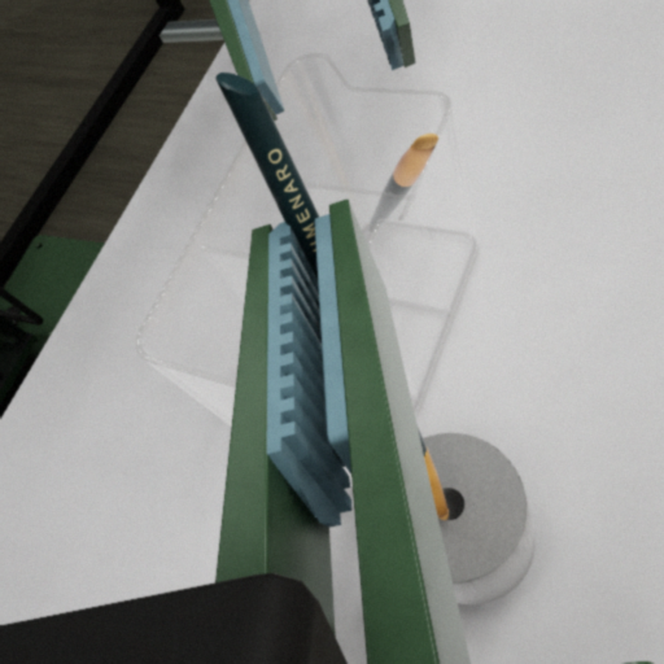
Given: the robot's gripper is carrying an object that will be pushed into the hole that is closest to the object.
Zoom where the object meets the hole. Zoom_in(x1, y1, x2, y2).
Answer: zoom_in(350, 450, 480, 580)
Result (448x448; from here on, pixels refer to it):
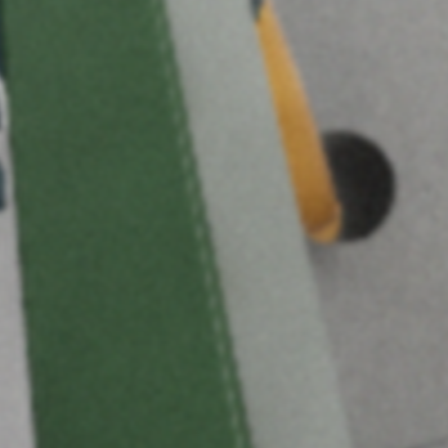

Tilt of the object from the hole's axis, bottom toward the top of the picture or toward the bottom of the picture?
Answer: Down

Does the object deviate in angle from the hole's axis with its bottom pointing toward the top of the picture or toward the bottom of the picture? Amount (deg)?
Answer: 11 deg down

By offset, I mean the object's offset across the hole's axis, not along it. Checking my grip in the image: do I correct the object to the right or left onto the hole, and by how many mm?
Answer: Right, 1.1 mm

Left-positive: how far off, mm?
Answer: 1.1 mm

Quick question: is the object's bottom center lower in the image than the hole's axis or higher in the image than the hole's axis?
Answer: Lower

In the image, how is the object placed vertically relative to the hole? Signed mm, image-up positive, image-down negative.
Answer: -4.9 mm
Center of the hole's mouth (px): x=339, y=186
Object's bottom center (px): x=330, y=241
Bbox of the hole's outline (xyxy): [283, 130, 395, 243]
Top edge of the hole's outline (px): x=334, y=130
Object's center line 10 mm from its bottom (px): x=306, y=191
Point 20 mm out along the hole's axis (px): x=298, y=122
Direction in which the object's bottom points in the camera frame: [0.32, 0.63, 0.71]
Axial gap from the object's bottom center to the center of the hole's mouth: 0.3 mm
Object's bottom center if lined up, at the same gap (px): x=338, y=185
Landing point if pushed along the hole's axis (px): x=331, y=242
